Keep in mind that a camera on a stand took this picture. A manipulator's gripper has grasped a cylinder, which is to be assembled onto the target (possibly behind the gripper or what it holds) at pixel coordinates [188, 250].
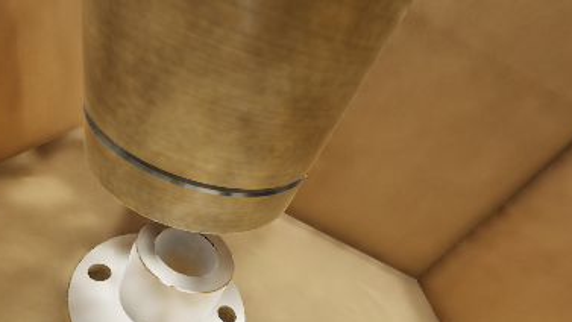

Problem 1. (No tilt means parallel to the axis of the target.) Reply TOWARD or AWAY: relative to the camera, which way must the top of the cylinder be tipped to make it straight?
AWAY

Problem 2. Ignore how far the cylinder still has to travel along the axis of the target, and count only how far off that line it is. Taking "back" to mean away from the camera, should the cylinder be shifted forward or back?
forward

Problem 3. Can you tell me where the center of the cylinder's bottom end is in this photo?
(196, 158)

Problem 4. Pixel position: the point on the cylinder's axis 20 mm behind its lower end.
(218, 78)

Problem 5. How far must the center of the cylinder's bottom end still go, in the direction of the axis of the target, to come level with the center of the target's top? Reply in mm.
22.5 mm

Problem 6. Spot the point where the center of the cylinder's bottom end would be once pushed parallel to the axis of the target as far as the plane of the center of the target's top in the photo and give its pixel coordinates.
(169, 223)
